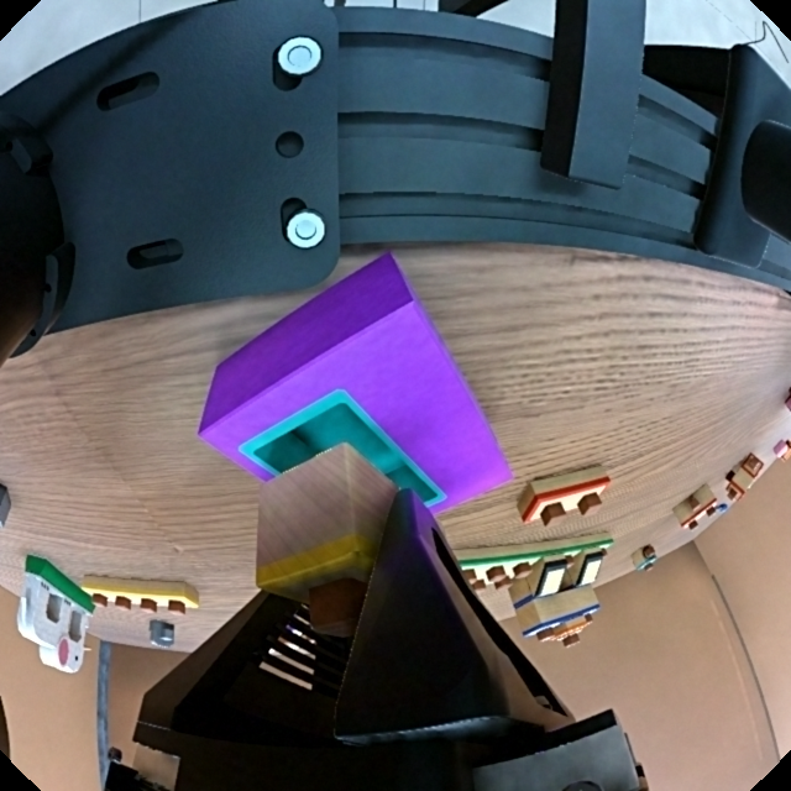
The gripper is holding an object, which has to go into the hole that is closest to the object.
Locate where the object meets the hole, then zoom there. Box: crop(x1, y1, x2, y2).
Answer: crop(140, 310, 480, 650)
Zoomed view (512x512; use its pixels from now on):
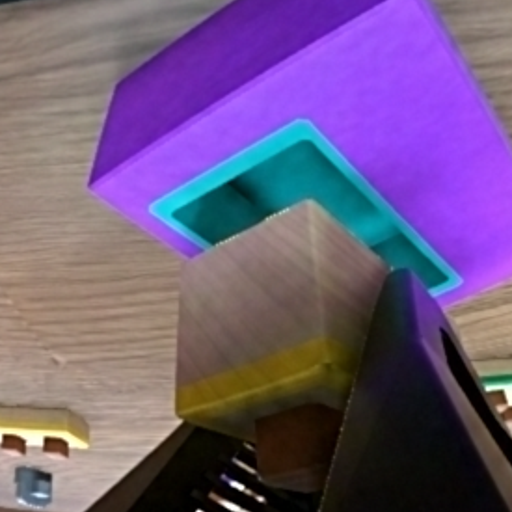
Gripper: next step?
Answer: Move the object 2 mm away from the camera. Then push it straight in.
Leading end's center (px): (335, 298)
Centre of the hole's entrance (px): (326, 254)
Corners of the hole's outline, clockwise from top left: (167, 214), (307, 136), (450, 280), (339, 326)
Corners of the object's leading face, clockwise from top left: (178, 260), (309, 192), (458, 320), (352, 362)
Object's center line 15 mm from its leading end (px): (344, 359)
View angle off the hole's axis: 56°
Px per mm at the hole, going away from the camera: 2.4
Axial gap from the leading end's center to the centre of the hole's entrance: 13 mm
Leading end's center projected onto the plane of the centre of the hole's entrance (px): (328, 248)
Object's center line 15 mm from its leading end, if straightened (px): (345, 360)
